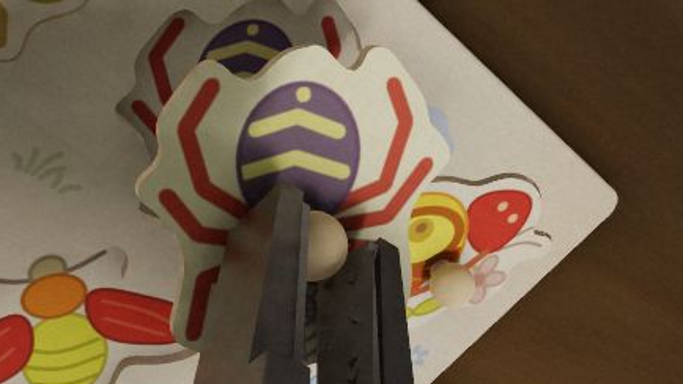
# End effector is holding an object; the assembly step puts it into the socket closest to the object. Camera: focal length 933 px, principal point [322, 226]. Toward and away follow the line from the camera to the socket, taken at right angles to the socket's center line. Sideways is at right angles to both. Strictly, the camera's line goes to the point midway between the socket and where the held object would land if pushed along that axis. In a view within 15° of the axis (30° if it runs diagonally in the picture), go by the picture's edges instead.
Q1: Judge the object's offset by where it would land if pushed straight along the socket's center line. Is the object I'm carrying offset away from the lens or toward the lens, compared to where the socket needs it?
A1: It's offset toward the lens.
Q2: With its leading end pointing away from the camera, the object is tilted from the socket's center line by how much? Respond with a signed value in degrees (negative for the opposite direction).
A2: 18
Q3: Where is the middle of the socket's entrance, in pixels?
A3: [250, 124]
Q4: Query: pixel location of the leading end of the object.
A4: [297, 206]
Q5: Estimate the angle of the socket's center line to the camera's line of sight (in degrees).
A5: 35°
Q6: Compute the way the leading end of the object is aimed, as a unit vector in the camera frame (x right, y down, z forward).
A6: [-0.33, -0.29, 0.90]
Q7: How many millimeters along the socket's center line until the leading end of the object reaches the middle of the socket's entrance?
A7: 43.3 mm
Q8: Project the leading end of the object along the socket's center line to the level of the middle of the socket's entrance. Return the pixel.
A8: [233, 94]
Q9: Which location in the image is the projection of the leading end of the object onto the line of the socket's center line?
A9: [315, 238]
